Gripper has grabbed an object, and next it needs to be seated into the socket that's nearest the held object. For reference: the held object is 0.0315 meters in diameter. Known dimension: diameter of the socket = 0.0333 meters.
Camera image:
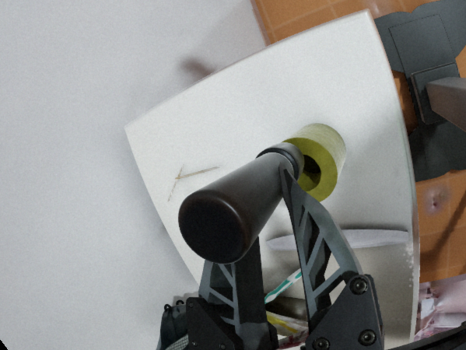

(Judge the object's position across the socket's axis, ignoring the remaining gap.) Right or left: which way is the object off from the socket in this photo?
It's off to the left.
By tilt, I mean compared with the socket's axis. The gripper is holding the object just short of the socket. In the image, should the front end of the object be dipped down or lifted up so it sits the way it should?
up
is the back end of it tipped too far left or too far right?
right
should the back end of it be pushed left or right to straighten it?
left
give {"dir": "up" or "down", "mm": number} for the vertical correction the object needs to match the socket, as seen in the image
{"dir": "down", "mm": 10.0}
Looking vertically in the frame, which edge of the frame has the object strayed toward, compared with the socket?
The top edge
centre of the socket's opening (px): (301, 173)
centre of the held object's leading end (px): (285, 161)
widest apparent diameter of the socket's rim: 41 px
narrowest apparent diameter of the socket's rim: 36 px
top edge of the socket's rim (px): (301, 153)
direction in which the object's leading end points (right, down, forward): [0.24, -0.11, 0.96]
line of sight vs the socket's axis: 29°
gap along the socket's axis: 4.9 mm
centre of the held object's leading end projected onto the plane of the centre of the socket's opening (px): (287, 159)
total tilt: 14°
